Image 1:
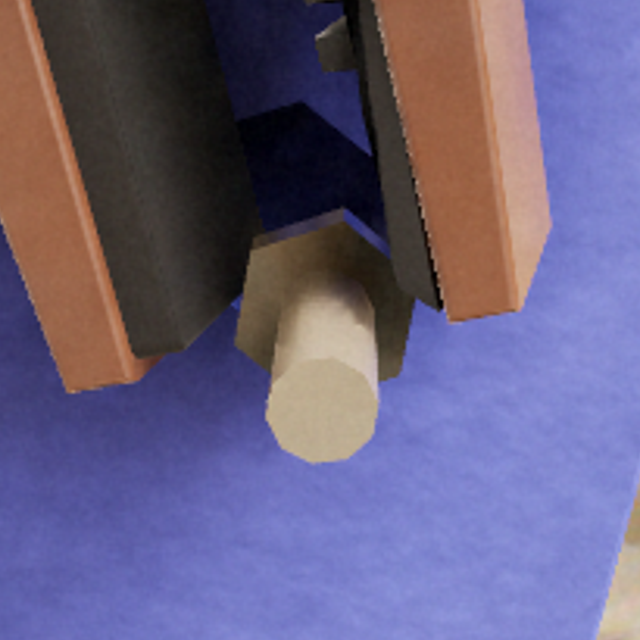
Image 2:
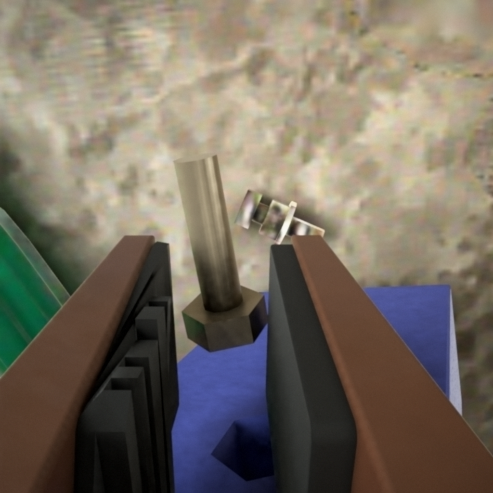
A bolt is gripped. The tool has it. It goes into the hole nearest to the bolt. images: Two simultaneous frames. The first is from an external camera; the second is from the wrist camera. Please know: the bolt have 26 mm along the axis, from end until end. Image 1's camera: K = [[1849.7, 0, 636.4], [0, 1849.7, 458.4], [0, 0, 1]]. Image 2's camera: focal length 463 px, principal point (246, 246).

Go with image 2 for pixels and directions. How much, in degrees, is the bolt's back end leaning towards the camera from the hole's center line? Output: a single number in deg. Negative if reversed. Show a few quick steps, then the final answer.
If it were straight, the bolt would be seen about 69° from end-on
It's seen about 61° from end-on
Its back end leans 69 - 61 = 8° nearer to the camera, so its leading end points further from the camera
Final answer: 8

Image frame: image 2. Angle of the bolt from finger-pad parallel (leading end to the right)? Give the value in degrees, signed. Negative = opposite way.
10

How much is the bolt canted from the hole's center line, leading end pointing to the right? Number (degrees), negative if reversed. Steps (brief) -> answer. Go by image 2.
Leading end at (228, 329)
20 mm back along its center line: (203, 201)
If it were straight, that would be at (202, 198)
The difference has a component of 0.9 px to the right
At about 7.21 px/mm, that's 0.9 / 7.21 = 0.1 mm
Its back end leans asin(0.1 / 20) = 0° that way
Final answer: 0

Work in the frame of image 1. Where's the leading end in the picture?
(327, 298)

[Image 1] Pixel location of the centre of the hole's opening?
(280, 216)

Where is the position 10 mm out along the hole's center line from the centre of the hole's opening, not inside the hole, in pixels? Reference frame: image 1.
(283, 260)

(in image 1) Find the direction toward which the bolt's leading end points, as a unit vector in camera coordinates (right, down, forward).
[-0.15, -0.31, 0.94]

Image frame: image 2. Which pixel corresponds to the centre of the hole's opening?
(268, 441)

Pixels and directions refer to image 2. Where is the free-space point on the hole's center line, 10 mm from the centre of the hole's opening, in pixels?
(257, 384)

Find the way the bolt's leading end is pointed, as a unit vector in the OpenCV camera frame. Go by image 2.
[0.16, 0.93, 0.33]

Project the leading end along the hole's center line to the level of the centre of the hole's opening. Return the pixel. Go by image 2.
(251, 444)

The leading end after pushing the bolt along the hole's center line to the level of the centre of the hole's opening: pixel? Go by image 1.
(317, 206)

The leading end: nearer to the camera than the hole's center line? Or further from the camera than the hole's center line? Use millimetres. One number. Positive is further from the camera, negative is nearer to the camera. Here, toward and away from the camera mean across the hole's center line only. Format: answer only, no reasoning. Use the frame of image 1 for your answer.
-0.6
